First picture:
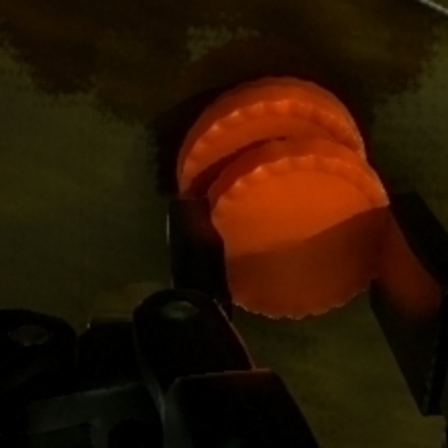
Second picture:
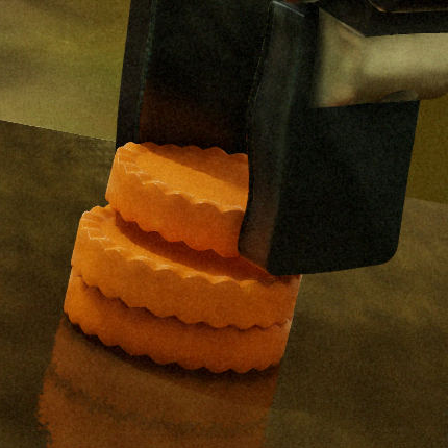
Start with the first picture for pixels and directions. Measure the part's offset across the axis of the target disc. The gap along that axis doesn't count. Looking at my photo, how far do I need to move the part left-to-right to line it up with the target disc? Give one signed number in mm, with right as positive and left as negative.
-2 mm
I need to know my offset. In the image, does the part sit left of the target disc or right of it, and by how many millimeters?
Right of it, 2 mm
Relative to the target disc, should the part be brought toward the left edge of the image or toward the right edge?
It should be brought toward the left edge.
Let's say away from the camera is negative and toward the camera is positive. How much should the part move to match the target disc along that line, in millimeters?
+6 mm
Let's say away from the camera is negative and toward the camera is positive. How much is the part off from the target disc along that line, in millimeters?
-6 mm
